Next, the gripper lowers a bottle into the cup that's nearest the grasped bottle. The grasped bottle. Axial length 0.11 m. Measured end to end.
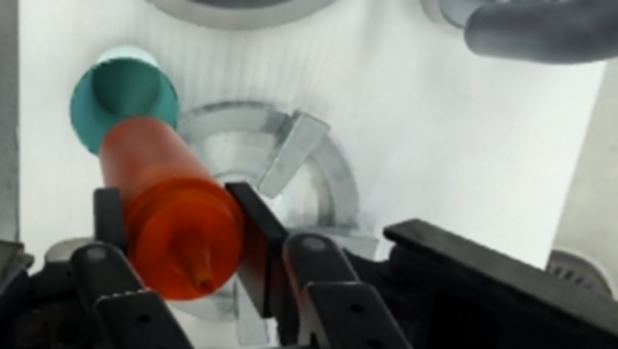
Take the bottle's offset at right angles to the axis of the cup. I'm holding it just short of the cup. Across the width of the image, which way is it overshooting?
To the right.

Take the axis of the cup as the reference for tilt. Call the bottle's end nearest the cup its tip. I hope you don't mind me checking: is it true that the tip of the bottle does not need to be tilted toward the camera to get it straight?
No

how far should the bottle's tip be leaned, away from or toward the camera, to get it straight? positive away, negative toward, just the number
-3°

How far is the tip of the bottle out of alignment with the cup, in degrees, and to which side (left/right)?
7 degrees, left

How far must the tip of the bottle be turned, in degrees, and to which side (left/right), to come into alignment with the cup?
7 degrees, right

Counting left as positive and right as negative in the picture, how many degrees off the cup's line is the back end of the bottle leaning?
-7°

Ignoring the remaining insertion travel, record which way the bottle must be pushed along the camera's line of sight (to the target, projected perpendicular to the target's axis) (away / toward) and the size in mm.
Toward, 13 mm

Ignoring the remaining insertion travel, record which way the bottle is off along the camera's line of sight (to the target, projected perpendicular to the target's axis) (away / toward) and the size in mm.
Away, 13 mm

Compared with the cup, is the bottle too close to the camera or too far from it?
Too far
